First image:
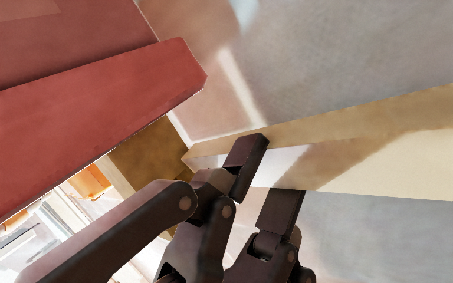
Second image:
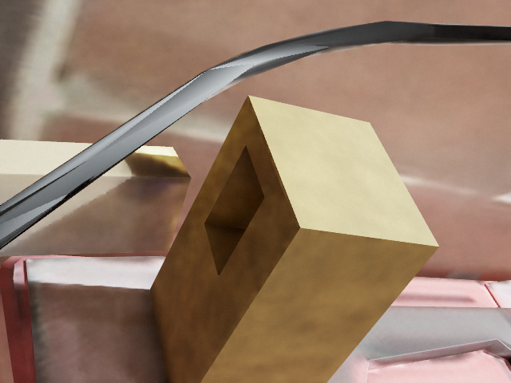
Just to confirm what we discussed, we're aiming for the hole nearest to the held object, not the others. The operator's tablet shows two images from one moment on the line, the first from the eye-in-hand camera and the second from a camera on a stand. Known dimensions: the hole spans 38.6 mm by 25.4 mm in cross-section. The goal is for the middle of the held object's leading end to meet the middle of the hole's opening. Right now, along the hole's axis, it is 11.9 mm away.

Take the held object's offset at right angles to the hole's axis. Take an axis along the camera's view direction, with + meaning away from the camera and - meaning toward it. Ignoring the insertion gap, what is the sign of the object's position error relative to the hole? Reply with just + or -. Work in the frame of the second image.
+

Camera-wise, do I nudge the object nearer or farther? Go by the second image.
nearer

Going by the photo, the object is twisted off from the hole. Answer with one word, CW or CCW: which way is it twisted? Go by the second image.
CCW

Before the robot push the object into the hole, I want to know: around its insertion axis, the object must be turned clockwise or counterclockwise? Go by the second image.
Clockwise

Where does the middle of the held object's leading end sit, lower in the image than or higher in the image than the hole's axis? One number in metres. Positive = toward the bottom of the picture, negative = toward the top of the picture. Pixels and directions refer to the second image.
-0.001

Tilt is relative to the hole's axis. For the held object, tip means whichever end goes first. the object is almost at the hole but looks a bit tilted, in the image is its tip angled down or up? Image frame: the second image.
its tip is angled up.

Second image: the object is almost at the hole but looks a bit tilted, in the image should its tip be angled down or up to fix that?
its tip should be angled down.

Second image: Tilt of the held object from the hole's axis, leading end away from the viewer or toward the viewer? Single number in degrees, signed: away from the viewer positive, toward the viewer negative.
3

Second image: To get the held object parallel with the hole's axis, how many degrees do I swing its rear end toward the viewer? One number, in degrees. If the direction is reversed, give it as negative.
-3

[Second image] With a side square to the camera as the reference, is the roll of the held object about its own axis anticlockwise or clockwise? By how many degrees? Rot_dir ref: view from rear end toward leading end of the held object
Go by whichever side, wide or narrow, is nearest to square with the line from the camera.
Clockwise, 35 degrees
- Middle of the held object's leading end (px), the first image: (199, 163)
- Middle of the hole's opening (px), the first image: (186, 192)
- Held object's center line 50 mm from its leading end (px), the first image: (230, 161)
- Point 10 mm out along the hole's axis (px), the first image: (192, 193)
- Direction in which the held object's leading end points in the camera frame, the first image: [-0.58, 0.11, 0.81]
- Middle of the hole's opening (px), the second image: (232, 211)
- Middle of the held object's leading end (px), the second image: (171, 199)
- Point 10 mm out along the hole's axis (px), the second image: (205, 207)
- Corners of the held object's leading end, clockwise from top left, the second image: (173, 147), (191, 177), (169, 252), (152, 219)
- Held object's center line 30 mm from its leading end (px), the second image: (90, 199)
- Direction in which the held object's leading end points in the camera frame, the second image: [0.87, 0.02, 0.50]
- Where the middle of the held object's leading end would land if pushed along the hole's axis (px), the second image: (200, 204)
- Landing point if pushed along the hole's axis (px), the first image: (191, 164)
